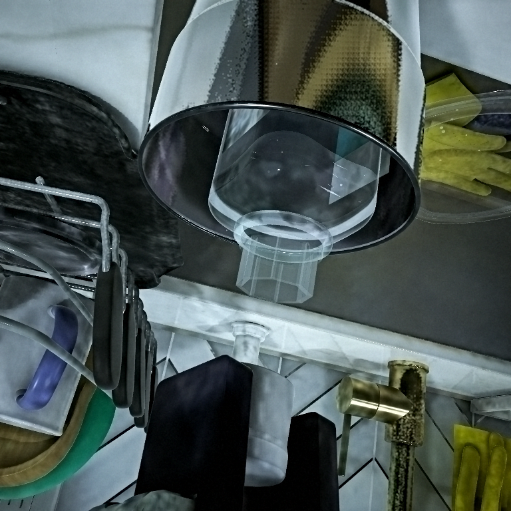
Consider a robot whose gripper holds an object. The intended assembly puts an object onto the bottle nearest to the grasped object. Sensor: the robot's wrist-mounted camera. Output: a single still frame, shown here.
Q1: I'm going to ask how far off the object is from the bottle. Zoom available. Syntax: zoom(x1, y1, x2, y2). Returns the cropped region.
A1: zoom(170, 230, 390, 450)
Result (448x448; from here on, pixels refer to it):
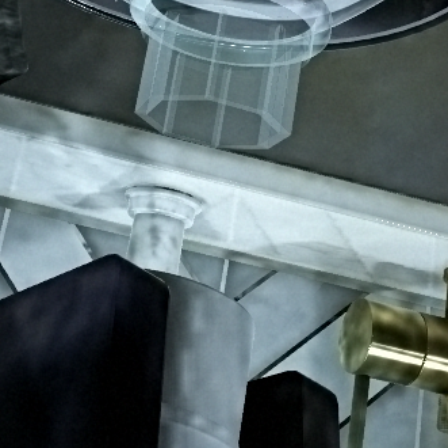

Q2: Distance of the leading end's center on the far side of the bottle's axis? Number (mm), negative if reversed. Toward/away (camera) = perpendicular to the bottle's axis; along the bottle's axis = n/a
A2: 0.3

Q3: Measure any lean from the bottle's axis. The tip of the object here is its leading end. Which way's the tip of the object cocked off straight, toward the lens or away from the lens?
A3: Away

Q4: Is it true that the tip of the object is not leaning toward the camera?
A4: Yes

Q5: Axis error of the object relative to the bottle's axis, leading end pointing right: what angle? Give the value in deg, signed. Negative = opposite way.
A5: 0

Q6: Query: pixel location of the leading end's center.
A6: (148, 311)

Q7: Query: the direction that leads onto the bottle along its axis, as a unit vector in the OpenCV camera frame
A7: [0.17, -0.91, 0.38]

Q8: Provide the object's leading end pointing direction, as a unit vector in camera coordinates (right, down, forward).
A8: [0.16, -0.81, 0.57]

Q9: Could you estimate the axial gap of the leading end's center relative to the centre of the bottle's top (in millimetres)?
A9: 22.2 mm

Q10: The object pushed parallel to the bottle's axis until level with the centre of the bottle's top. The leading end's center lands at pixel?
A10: (183, 119)
